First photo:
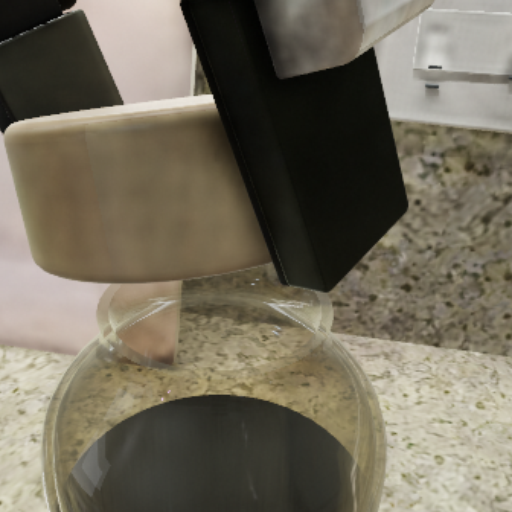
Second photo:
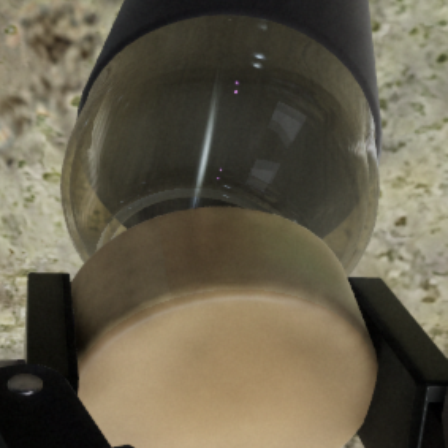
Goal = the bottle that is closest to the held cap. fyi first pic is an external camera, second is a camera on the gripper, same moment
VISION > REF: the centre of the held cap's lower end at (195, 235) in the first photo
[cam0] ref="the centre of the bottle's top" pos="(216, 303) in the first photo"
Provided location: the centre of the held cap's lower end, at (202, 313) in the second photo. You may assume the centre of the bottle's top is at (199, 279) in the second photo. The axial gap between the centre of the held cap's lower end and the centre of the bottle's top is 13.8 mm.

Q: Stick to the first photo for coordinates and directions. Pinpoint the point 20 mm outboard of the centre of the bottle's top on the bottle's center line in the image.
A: (216, 197)
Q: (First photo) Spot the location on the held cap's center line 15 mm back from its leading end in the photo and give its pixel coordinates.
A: (181, 142)
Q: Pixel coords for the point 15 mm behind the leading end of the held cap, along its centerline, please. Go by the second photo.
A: (215, 377)
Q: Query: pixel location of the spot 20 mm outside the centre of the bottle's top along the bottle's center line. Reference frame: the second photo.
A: (187, 348)
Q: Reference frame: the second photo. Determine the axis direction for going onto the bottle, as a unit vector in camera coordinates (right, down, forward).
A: [0.24, -0.54, 0.80]
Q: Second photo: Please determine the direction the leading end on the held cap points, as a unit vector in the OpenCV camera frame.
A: [0.00, -0.61, 0.79]
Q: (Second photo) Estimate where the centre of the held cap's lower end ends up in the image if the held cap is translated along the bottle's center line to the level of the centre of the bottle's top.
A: (209, 266)
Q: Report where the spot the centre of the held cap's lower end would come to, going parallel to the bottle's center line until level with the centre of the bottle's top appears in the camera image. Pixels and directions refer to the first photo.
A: (196, 307)
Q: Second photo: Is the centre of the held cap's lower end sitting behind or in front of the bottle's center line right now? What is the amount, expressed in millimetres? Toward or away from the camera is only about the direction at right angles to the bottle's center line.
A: 3.3 mm in front
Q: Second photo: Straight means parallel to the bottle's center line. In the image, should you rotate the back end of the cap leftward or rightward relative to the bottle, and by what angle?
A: Leftward, 14°
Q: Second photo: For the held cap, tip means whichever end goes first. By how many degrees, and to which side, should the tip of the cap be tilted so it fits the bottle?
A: 14° to the right
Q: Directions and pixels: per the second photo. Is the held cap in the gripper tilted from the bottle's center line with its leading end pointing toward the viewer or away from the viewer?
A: toward
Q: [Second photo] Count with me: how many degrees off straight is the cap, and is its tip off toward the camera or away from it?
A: 3 degrees, toward the camera.
